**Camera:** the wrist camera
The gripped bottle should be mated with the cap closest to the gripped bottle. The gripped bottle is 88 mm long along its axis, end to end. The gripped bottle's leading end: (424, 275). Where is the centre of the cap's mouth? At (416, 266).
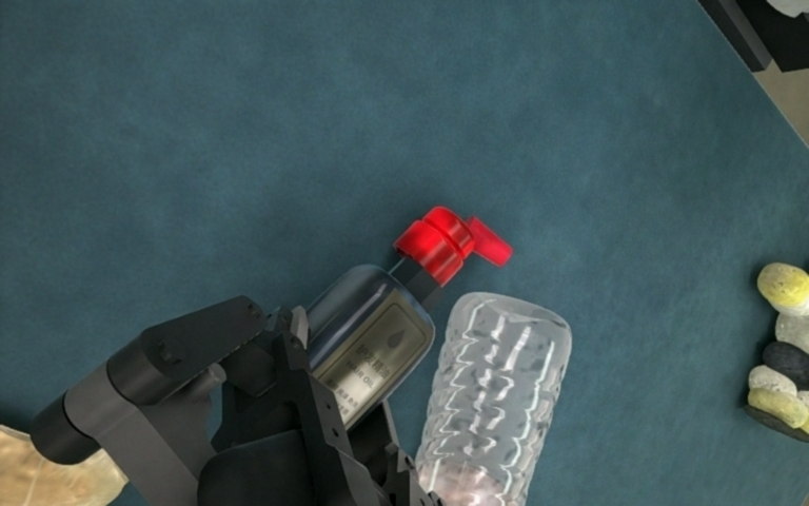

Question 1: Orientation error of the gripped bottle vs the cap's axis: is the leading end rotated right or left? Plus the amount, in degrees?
Right, 1°
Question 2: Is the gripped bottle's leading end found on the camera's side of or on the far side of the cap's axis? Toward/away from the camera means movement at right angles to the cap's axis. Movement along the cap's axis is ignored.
Camera's side
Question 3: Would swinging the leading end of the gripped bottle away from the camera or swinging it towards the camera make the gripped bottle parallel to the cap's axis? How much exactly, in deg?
Towards, 4°
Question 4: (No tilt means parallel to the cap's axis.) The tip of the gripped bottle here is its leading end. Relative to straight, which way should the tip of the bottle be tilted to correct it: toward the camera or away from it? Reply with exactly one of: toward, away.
toward
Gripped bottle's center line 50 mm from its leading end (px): (344, 357)
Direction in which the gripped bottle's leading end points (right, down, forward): [0.70, -0.69, 0.20]
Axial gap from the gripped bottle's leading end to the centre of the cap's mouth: 2 mm
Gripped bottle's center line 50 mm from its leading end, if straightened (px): (346, 357)
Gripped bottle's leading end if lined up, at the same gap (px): (413, 269)
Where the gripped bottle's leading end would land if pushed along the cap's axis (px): (427, 272)
